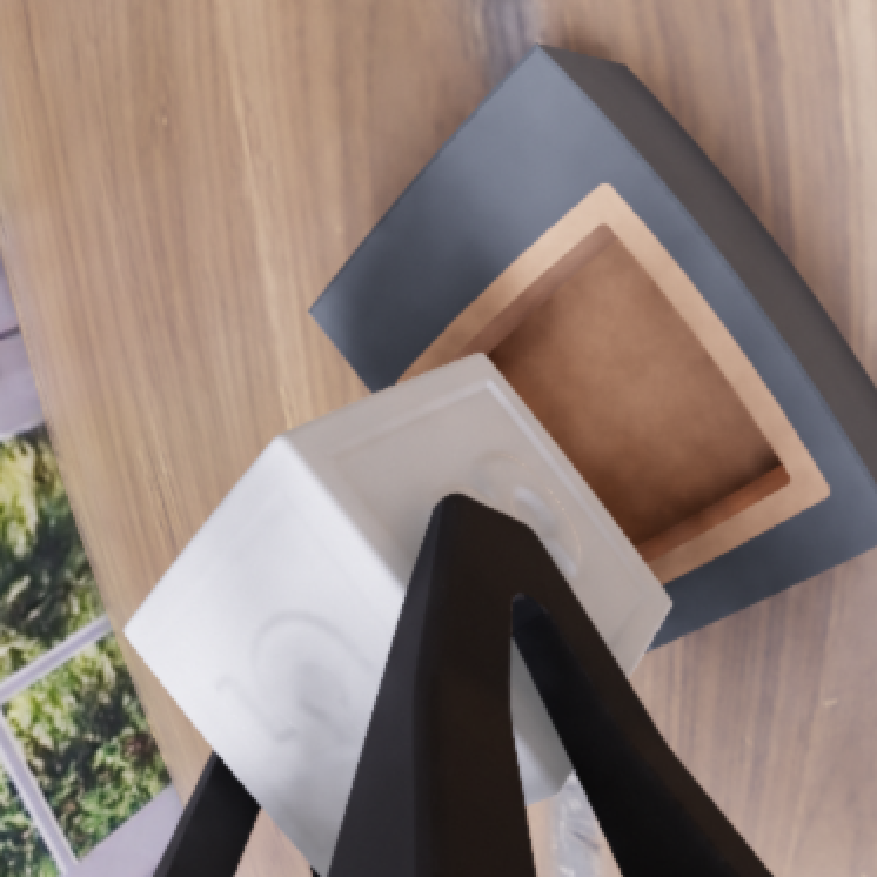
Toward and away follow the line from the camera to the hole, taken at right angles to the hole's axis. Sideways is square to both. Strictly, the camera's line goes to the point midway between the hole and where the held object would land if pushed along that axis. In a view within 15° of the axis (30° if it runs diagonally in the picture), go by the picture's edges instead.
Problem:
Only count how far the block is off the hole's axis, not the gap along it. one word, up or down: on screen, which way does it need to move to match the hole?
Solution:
up
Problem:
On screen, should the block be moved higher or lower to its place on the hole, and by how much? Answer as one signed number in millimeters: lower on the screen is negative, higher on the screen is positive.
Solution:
+5.8 mm
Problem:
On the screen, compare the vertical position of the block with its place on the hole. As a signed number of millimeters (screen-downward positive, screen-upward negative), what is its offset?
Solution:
+5.8 mm
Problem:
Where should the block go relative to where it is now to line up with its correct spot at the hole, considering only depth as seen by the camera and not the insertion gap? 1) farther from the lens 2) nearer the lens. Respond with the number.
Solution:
2
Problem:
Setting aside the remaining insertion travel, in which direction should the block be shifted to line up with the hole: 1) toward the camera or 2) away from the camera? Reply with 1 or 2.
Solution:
1
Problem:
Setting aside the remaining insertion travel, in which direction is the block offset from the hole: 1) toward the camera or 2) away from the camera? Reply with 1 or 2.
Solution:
2
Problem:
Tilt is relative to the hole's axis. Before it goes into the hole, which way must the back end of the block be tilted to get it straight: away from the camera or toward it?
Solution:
The back end must be tilted 6° away from the camera.
